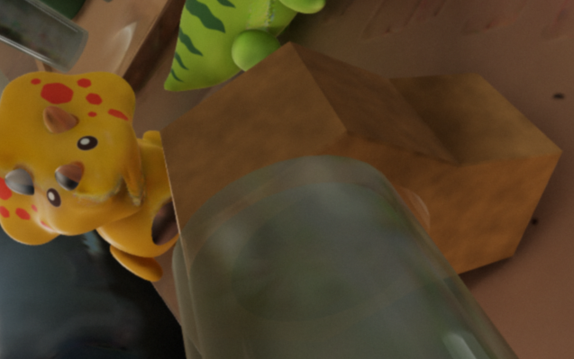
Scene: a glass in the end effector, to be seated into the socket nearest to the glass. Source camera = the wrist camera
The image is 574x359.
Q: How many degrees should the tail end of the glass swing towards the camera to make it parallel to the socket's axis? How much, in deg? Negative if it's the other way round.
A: +0.6
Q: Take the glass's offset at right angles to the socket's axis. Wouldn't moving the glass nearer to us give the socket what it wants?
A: No
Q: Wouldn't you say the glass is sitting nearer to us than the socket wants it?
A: Yes
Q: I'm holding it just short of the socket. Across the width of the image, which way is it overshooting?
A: To the left.
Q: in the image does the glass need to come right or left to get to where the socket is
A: right
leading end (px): [289, 244]
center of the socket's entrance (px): [333, 259]
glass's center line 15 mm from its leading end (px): [309, 293]
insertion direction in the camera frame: [-0.27, -0.63, 0.73]
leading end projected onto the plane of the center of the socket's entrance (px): [279, 219]
